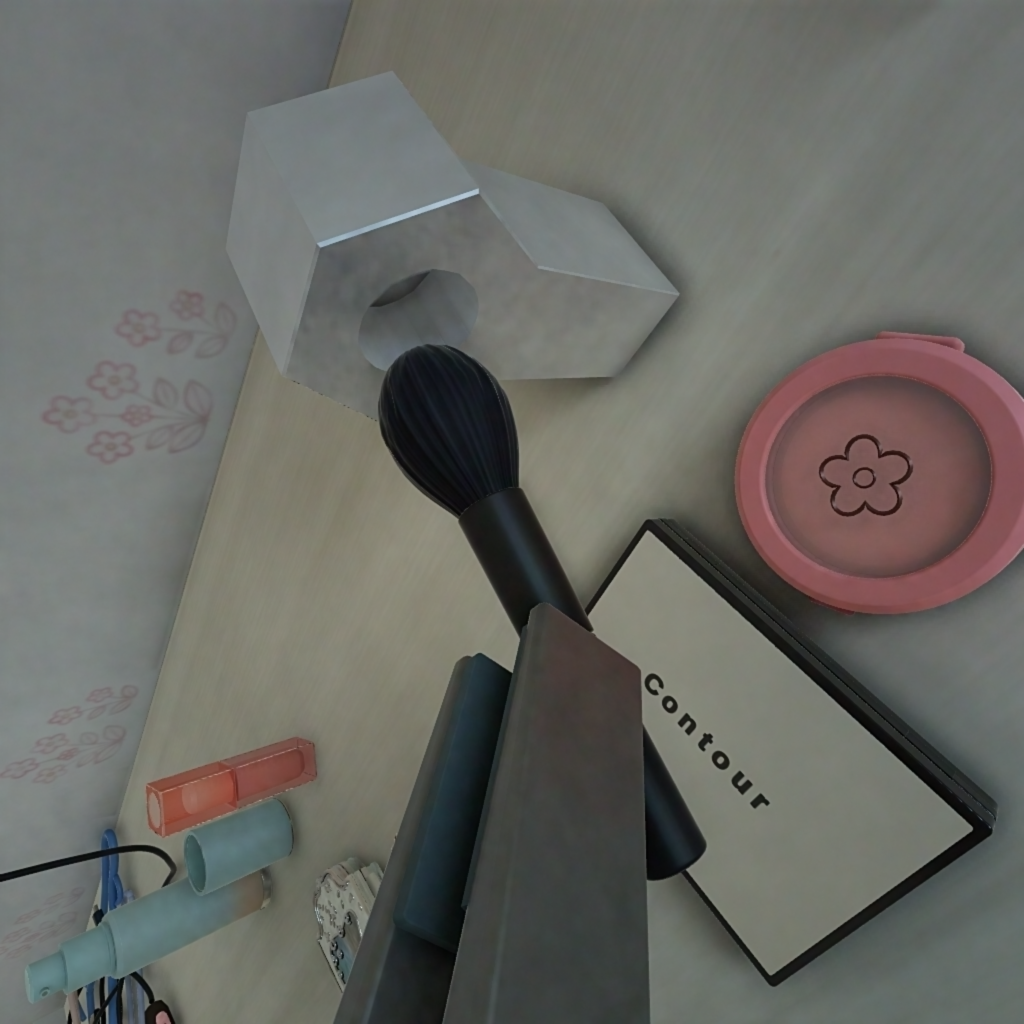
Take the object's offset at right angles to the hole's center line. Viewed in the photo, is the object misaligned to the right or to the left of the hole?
Left
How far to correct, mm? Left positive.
-5 mm
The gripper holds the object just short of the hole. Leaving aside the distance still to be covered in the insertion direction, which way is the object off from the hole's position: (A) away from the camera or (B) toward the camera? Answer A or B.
A
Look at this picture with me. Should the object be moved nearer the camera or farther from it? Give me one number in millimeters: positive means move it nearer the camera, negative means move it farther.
+2 mm
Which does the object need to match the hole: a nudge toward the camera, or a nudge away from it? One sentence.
It needs a nudge toward the camera.
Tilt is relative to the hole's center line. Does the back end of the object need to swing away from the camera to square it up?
No
